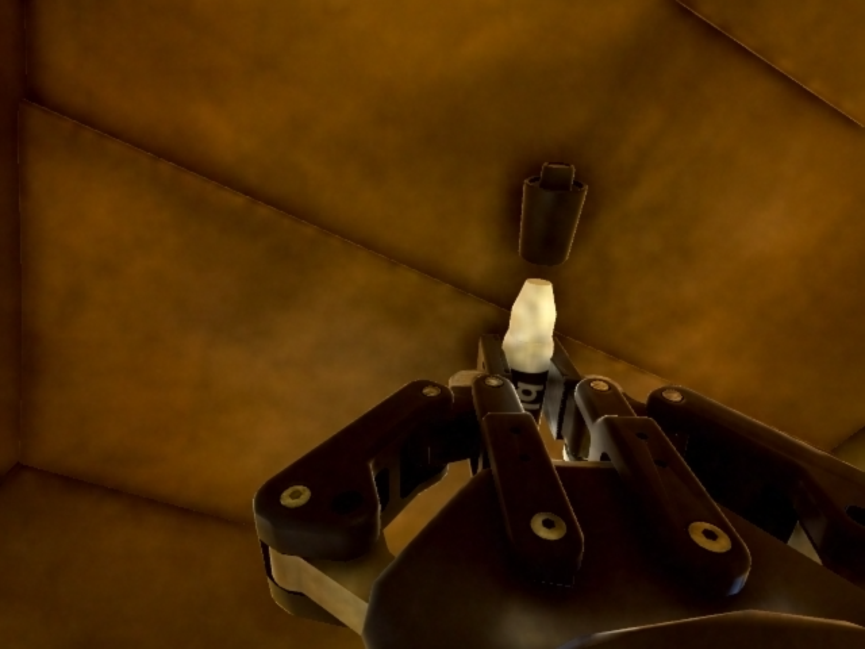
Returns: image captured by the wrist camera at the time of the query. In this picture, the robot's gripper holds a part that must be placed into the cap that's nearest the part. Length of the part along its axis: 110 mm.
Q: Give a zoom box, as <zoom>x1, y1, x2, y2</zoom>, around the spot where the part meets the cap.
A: <zoom>430, 160, 650, 380</zoom>
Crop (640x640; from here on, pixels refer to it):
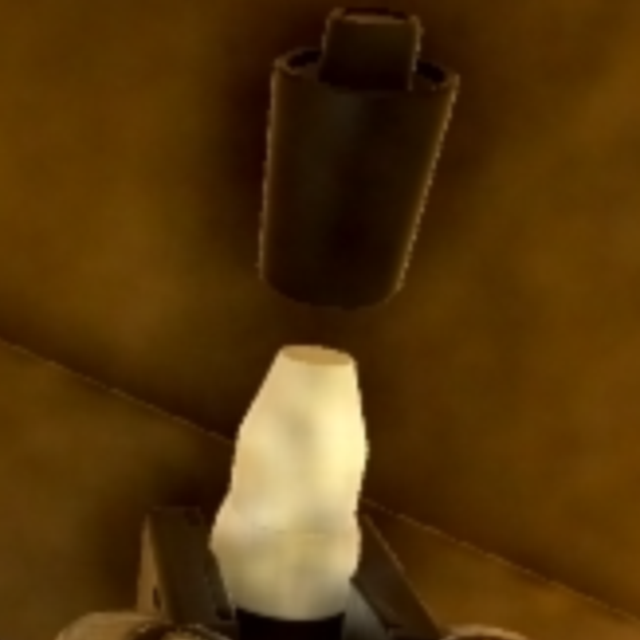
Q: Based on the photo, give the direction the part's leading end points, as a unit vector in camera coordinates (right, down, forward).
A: [0.08, -0.93, -0.37]
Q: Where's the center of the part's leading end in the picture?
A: [316, 355]
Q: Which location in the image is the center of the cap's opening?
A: [328, 277]
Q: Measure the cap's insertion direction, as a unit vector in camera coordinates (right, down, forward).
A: [0.03, -0.84, -0.54]
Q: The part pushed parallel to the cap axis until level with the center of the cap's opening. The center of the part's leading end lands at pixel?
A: [328, 290]
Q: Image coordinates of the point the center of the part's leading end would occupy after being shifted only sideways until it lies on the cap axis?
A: [316, 342]
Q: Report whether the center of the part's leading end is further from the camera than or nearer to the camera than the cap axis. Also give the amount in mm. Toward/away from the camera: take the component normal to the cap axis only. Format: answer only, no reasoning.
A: 3.4 mm nearer
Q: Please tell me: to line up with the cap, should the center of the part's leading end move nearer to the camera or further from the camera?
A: further
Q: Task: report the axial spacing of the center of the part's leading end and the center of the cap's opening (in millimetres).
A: 7.9
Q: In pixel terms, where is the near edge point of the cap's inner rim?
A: [323, 304]
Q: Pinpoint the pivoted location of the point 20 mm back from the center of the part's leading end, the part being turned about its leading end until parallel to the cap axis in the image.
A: [289, 505]
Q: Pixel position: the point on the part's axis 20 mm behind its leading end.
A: [288, 520]
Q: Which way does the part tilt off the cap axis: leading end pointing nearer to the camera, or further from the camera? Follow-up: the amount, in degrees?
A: 11° further
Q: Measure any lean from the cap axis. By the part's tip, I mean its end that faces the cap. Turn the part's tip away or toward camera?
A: toward
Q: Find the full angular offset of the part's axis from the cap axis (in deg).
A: 11
